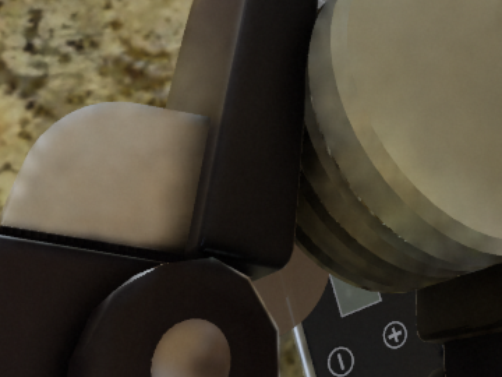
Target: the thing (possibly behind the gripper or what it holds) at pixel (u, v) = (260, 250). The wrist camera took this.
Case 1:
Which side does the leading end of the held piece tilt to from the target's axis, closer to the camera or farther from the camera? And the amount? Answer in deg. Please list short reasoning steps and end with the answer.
Leading end at (373, 147)
10 mm back along its center line: (429, 112)
If it were straight, that would be at (425, 126)
The difference has a component of 8.9 px farther from the camera
At about 7.57 px/mm, that's 8.9 / 7.57 = 1.2 mm
Its rear end leans asin(1.2 / 10) = 7° that way, so its leading end points closer to the camera
Answer: 7° closer
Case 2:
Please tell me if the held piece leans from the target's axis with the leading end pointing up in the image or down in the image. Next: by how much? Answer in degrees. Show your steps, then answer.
Leading end at (373, 147)
10 mm back along its center line: (429, 112)
If it were straight, that would be at (425, 126)
The difference has a component of 12.6 px up in the image
At about 9.98 px/mm, that's 12.6 / 9.98 = 1.3 mm
Its rear end leans asin(1.3 / 10) = 7° that way, so its leading end points down in the image
Answer: 7° down
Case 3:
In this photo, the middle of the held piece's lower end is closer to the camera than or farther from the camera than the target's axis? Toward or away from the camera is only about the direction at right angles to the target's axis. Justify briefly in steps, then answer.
Leading end at (373, 147), target at (260, 250)
Gap along the axis ≈ 34.5 mm
Pushed straight on, it lands at (261, 194)
Its miss has a component of 13.6 px farther from the camera
Scale that way ≈ 6.07 px/mm
Offset = 13.6 / 6.07 = 2.2 mm
Answer: farther
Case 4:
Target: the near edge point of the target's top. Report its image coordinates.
(180, 278)
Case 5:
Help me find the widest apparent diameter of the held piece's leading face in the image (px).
280
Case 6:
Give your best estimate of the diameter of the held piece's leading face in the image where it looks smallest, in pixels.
207
